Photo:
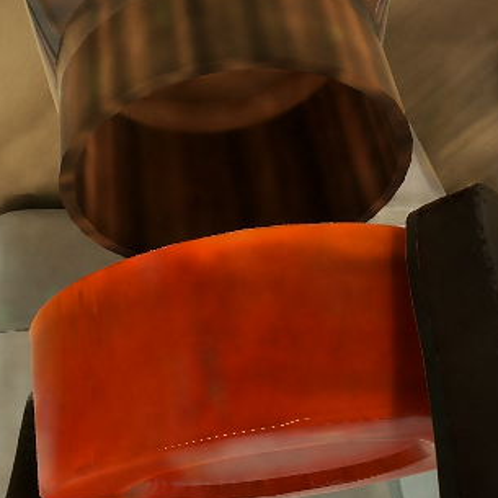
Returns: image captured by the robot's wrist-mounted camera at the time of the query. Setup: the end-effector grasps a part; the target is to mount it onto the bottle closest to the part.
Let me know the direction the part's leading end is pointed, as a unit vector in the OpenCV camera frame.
[-0.12, -0.86, 0.49]

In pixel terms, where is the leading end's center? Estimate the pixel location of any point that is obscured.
(255, 315)

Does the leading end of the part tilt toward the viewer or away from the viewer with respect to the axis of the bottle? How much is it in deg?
9 deg toward

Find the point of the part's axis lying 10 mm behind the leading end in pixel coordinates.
(271, 417)

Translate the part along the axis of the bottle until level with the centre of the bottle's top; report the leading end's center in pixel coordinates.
(238, 208)

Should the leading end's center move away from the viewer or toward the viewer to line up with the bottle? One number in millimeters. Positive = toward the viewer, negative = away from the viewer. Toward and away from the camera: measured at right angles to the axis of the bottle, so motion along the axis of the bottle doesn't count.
5.1

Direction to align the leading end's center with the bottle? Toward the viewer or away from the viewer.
Toward

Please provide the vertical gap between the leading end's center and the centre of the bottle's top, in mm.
13.2

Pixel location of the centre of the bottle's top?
(237, 181)
